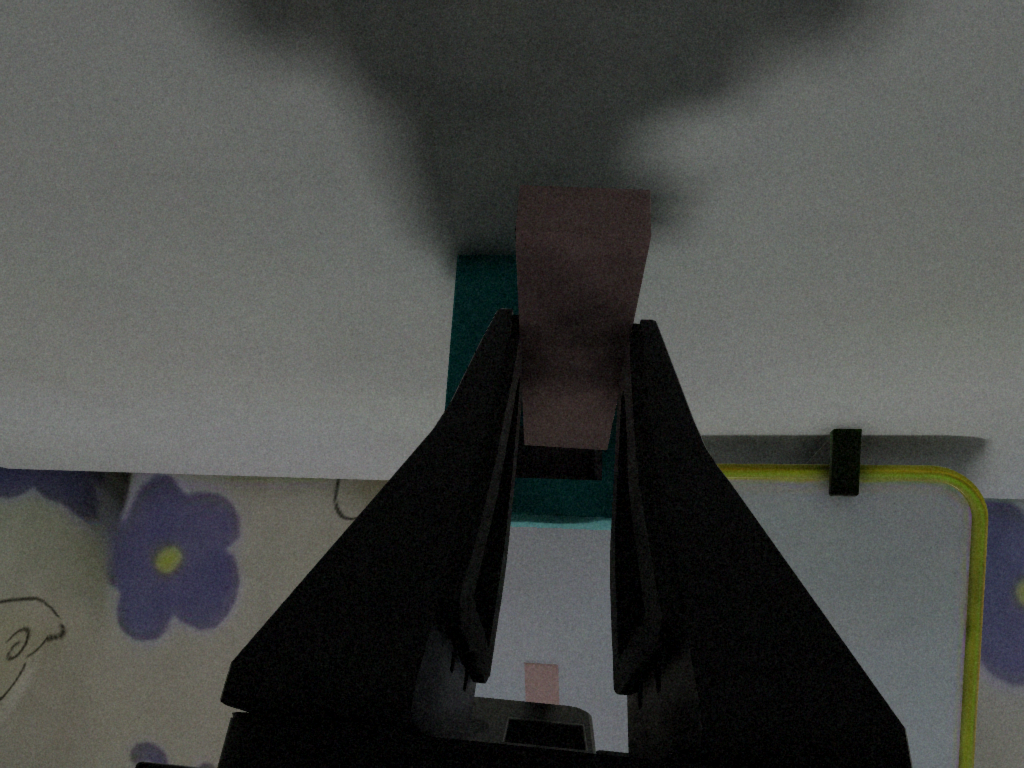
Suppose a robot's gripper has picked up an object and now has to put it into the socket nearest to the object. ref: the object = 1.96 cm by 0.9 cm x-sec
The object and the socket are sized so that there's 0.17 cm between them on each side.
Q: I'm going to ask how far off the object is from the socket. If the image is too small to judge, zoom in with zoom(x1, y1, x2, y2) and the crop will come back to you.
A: zoom(460, 270, 770, 580)
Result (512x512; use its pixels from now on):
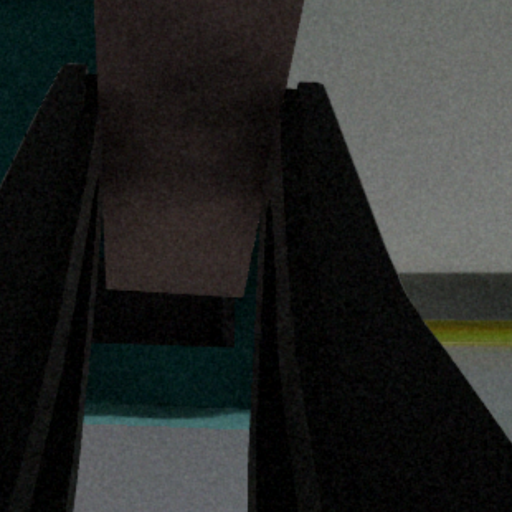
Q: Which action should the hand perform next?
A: Tilt the object's rear end 2° to the left and 10° toward the bottom of the picture, pivoting on its leading end. Move the object 4 mm to the left and 2 mm toward the bottom of the picture. Then push it straight in.
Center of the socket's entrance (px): x=153, y=301
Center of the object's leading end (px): x=175, y=265
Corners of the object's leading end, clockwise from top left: x=110, y=233, x=244, y=241, x=243, y=298, x=106, y=289
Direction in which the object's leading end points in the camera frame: [0.03, 0.48, 0.87]
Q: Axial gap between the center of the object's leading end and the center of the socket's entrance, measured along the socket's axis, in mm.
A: Can't tell exactly when looking along the axis: about 1 to 20 mm. A look from the side would help.
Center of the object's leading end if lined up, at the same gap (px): x=151, y=278
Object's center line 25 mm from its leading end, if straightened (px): x=175, y=213
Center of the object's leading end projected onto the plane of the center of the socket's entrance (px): x=175, y=288
